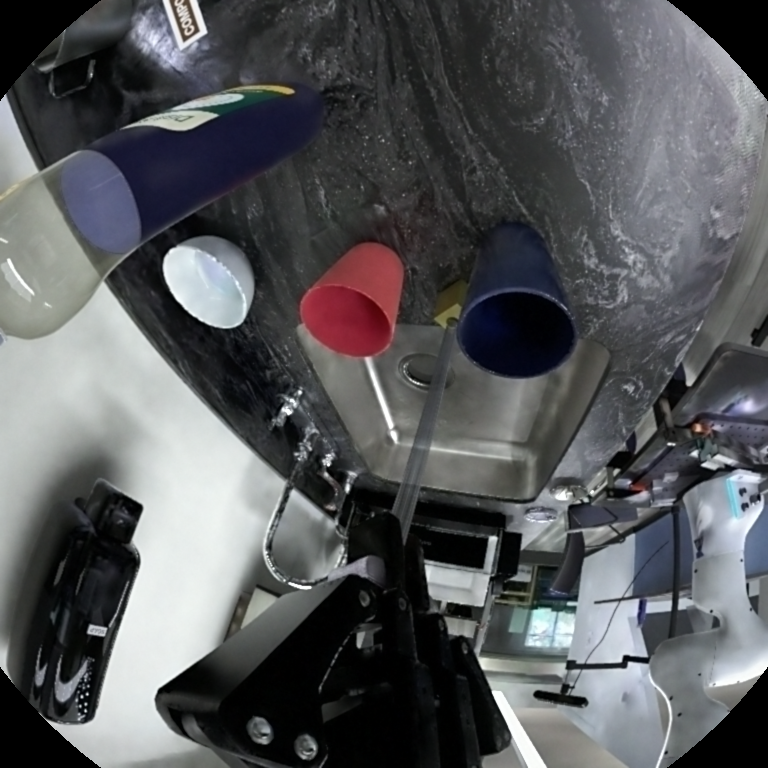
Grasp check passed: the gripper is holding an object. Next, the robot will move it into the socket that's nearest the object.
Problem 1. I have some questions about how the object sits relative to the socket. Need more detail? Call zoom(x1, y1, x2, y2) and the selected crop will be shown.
zoom(410, 290, 510, 390)
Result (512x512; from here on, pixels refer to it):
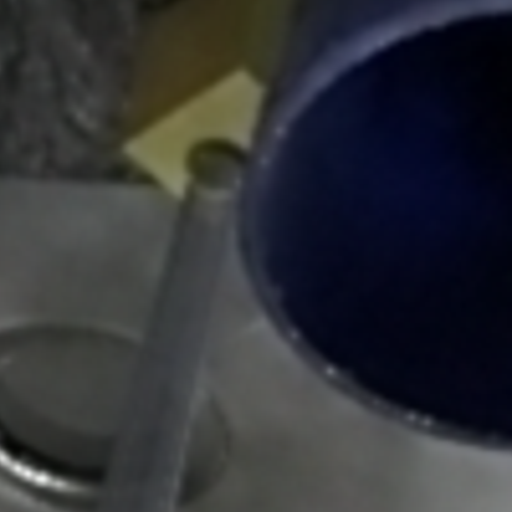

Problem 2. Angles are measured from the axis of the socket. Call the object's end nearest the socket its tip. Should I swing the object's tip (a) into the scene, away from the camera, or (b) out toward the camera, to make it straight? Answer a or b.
b

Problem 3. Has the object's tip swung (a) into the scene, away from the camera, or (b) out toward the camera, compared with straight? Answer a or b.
a

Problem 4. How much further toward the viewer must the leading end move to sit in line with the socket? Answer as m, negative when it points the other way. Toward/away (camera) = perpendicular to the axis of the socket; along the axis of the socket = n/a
+0.002
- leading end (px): (215, 176)
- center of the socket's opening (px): (218, 165)
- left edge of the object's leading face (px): (189, 171)
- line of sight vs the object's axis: 26°
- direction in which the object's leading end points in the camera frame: [0.27, -0.58, 0.77]
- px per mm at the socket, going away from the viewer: 4.3
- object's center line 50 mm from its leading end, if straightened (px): (172, 393)
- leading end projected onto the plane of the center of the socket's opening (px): (216, 171)
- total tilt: 17°
